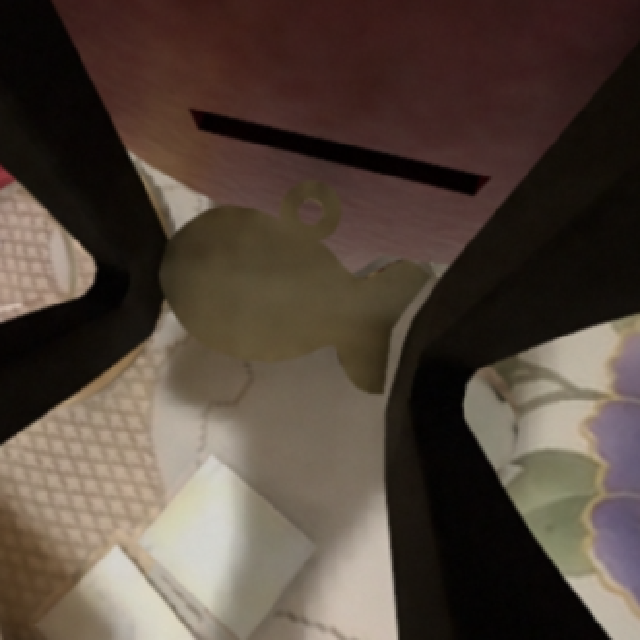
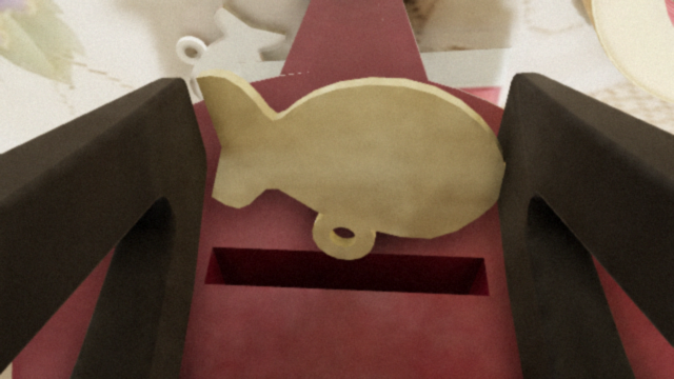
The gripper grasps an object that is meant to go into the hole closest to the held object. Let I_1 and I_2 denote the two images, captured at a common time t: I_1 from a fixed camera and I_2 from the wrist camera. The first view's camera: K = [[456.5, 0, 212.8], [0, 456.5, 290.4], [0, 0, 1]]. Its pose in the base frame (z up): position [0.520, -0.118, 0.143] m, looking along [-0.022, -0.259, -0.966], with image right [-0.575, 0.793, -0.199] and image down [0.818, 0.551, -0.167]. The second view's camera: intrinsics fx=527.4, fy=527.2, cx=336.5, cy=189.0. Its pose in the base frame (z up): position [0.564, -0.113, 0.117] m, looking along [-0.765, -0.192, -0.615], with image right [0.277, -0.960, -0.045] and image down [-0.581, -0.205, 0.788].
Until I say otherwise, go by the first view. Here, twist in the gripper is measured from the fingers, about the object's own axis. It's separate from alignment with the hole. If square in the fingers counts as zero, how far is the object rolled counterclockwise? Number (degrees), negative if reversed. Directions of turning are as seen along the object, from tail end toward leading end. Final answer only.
-10
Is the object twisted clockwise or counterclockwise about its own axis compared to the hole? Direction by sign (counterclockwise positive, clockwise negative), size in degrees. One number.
-9
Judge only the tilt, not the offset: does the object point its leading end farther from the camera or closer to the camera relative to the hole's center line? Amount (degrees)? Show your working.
If it were straight, the object would be seen about 68° from end-on
It's seen about 82° from end-on
Its tail end leans 82 - 68 = 14° farther from the camera, so its leading end points closer to the camera
Final answer: closer, 14°
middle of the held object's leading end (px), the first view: [319, 182]
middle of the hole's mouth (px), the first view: [326, 150]
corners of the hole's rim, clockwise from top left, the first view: [188, 107], [491, 177], [473, 196], [198, 129]
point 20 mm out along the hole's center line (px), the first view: [285, 270]
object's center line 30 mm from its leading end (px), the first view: [262, 364]
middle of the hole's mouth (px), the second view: [346, 270]
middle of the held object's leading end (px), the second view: [343, 255]
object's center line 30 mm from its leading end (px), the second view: [348, 77]
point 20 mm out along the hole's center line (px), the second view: [349, 196]
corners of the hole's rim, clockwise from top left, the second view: [212, 246], [484, 257], [489, 296], [204, 284]
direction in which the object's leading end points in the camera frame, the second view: [-0.01, 0.78, 0.62]
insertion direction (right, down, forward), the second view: [0.00, 0.62, 0.79]
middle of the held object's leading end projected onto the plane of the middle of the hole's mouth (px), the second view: [342, 272]
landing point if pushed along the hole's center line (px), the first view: [330, 150]
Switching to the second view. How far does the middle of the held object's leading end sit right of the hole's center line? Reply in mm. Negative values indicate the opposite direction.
-0.6
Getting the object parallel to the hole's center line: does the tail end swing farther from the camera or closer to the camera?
closer
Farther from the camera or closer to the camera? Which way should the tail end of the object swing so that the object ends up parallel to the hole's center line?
closer
